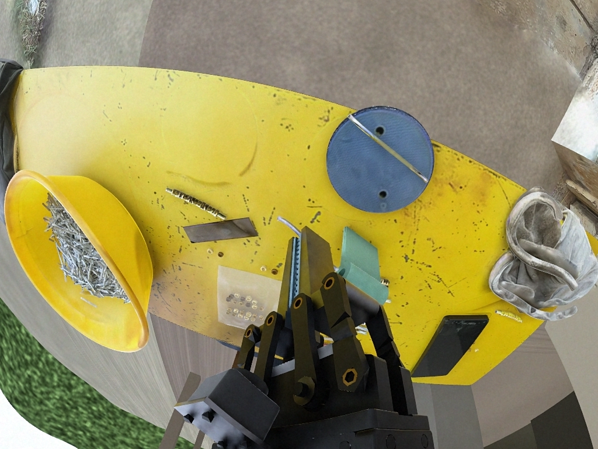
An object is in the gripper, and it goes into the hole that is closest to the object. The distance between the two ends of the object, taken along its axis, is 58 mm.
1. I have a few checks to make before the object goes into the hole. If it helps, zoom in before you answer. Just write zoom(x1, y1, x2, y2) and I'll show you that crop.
zoom(300, 230, 400, 330)
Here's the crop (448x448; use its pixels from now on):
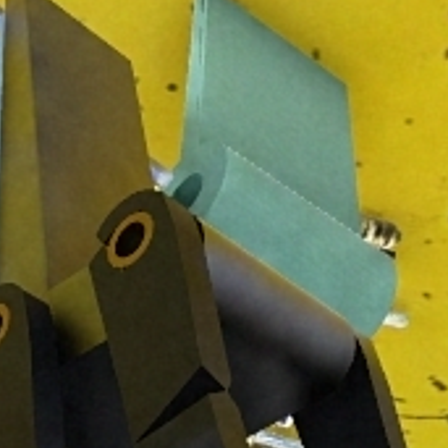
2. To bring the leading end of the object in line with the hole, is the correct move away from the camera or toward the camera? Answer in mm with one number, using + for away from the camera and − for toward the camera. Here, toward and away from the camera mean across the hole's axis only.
-1.5
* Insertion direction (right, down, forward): [0.81, 0.55, 0.20]
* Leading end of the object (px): (169, 183)
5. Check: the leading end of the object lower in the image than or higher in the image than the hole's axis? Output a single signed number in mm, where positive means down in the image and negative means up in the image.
-0.4
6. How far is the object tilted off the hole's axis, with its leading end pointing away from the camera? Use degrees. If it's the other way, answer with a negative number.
-6
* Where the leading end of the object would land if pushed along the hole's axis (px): (182, 192)
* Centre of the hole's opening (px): (184, 196)
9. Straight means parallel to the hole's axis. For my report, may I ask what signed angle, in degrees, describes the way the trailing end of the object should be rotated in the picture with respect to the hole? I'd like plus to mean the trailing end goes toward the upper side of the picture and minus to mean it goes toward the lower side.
-10°
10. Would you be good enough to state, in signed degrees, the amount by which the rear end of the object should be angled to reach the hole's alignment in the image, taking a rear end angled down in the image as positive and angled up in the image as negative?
+10°
